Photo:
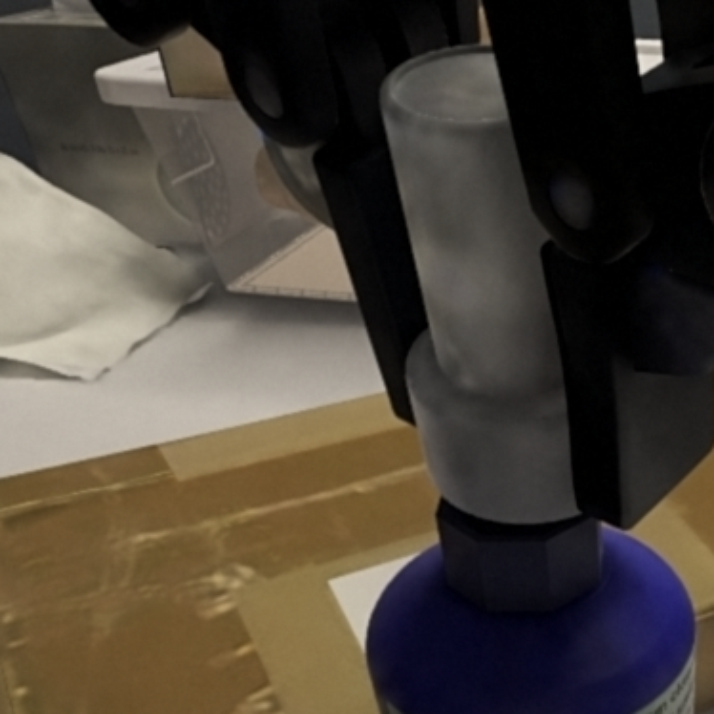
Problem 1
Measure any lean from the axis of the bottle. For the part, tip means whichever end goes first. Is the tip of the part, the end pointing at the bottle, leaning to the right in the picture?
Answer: Yes

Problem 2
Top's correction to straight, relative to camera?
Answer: 11° away from the camera.

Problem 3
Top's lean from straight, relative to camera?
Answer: 11° toward the camera.

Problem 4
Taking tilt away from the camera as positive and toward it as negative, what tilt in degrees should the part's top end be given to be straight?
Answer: +11°

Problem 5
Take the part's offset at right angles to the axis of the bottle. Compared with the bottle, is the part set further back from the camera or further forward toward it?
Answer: Further forward

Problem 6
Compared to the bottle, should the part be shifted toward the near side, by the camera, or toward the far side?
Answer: Toward the far side, 1 mm.

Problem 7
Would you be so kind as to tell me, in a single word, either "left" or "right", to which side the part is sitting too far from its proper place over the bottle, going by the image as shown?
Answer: right
